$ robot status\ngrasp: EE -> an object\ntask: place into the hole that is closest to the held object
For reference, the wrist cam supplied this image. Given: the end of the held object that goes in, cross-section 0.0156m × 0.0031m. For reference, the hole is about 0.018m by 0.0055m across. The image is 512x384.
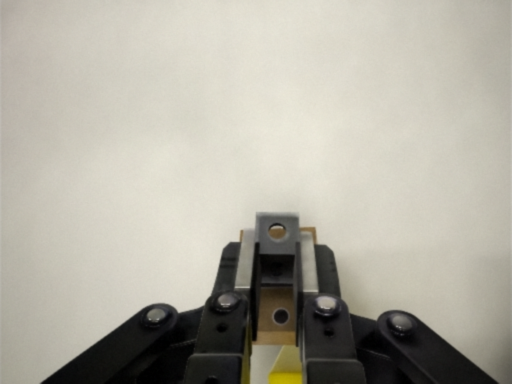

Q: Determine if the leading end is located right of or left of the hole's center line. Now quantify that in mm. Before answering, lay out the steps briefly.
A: Leading end at (276, 279), hole at (281, 280)
Gap along the axis ≈ 2.5 mm
Pushed straight in, it lands at (277, 282)
Its miss has a component of 4.4 px left
Scale that way ≈ 2.51 px/mm
Offset = 4.4 / 2.51 = 1.8 mm
=> Left, 1.8 mm
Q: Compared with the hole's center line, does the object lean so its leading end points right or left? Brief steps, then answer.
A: Leading end at (276, 279)
20 mm back along its center line: (277, 258)
If it were straight, that would be at (268, 258)
The difference has a component of 8.0 px right
At about 2.82 px/mm, that's 8.0 / 2.82 = 2.8 mm
Its rear end leans asin(2.8 / 20) = 8° that way, so its leading end points left
=> Left
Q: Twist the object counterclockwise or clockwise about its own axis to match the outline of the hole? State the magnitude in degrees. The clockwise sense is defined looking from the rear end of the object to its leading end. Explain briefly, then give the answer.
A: Across its leading end, its midline runs from (257, 279) to (296, 280)
Matched to the hole, that would run from (257, 278) to (296, 280)
So it's rolled about 1° counterclockwise
=> Clockwise, 1°
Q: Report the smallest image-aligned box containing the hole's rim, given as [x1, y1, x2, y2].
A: [259, 273, 304, 287]
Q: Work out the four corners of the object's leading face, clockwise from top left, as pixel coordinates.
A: (257, 275), (296, 276), (296, 283), (257, 282)
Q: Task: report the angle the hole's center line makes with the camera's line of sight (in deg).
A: 23°
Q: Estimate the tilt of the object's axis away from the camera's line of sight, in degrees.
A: 22°
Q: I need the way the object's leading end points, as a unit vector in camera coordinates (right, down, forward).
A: [0.04, 0.55, 0.83]
